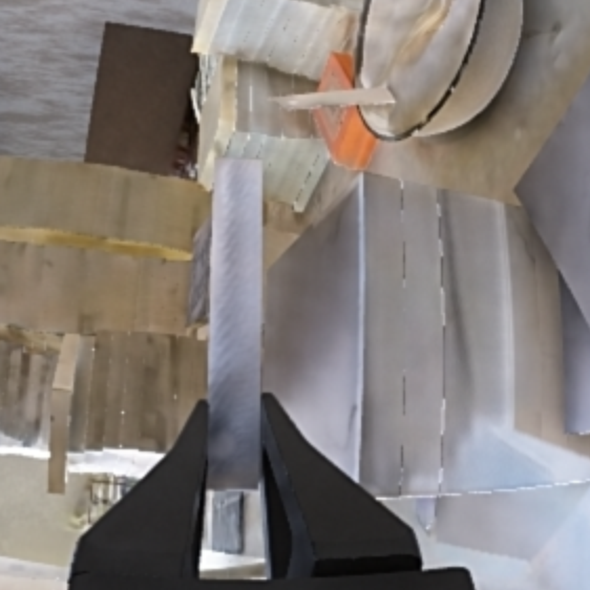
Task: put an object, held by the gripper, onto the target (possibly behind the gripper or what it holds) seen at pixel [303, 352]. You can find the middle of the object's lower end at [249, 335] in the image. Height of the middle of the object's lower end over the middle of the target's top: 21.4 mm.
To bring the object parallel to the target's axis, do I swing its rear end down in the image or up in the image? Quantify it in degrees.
up, 4.3°
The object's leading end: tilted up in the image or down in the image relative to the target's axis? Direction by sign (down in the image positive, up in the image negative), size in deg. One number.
-4.3
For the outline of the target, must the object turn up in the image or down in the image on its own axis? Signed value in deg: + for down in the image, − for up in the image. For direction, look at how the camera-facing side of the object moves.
-3.5
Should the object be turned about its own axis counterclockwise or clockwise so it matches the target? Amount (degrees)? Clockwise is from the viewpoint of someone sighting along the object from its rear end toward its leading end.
counterclockwise, 3.5°
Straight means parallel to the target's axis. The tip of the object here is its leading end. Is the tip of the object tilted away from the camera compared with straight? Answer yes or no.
no
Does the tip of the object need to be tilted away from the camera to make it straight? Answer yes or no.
yes
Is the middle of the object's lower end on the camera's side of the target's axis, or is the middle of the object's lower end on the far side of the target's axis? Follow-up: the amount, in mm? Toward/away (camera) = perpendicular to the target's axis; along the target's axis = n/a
Hard to tell from this view: somewhere between 7.0 mm to the camera's side and 3.0 mm to the far side. I'd look again from closer, or from another side.
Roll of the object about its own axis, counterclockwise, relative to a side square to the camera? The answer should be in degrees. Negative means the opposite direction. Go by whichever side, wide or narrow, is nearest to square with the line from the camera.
7.4
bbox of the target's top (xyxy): [257, 169, 362, 502]
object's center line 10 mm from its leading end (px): [223, 334]
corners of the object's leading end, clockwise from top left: [262, 151], [258, 490], [240, 459], [244, 242]
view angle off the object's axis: 86.3°
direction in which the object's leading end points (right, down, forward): [1.00, 0.03, 0.02]
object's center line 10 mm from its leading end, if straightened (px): [223, 332]
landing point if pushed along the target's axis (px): [303, 340]
